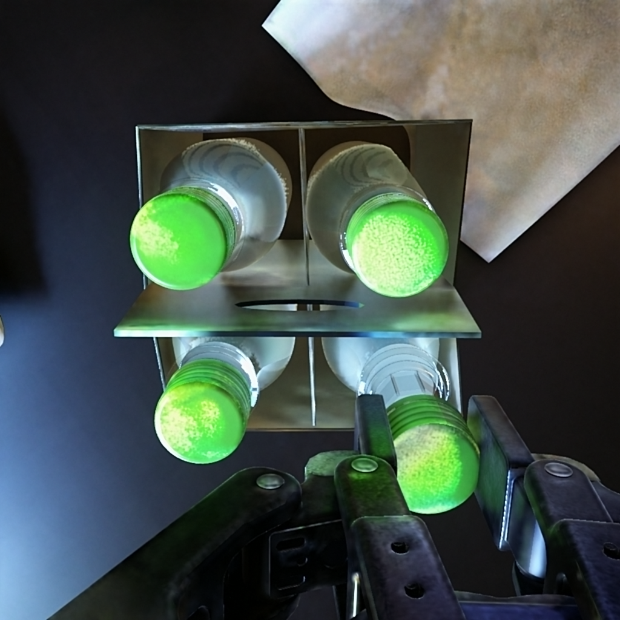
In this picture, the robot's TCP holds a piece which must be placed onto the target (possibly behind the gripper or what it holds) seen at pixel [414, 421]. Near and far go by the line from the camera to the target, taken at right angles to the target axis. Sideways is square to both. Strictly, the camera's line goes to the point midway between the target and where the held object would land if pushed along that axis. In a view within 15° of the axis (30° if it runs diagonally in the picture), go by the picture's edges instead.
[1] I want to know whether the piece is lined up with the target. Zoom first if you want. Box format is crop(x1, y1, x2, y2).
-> crop(360, 360, 490, 490)
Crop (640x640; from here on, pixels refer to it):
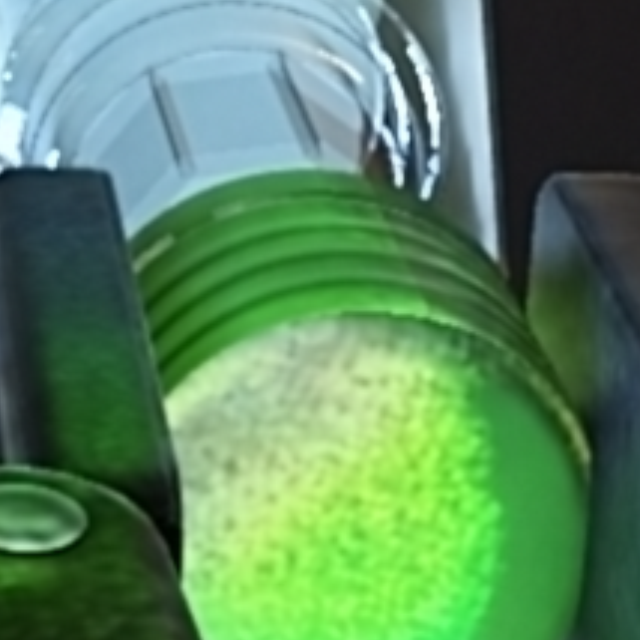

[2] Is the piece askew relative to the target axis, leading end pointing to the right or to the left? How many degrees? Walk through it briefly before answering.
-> Leading end at (292, 381)
10 mm back along its center line: (327, 470)
If it were straight, that would be at (325, 472)
The difference has a component of 2.1 px to the right
At about 19.35 px/mm, that's 2.1 / 19.35 = 0.1 mm
Its rear end leans asin(0.1 / 10) = 1° that way, so its leading end points to the left
So: Left, 1°

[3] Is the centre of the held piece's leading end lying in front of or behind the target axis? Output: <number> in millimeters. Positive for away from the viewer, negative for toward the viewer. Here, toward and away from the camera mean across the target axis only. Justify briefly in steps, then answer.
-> Leading end at (292, 381), target at (265, 304)
Gap along the axis ≈ 5.6 mm
Pushed straight on, it lands at (276, 334)
Its miss has a component of 31.9 px away from the viewer
Scale that way ≈ 15.97 px/mm
Offset = 31.9 / 15.97 = 2.0 mm
So: 2.0
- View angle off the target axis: 28°
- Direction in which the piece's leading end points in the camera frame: [-0.01, -0.27, 0.96]
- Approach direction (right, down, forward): [0.00, -0.28, 0.96]
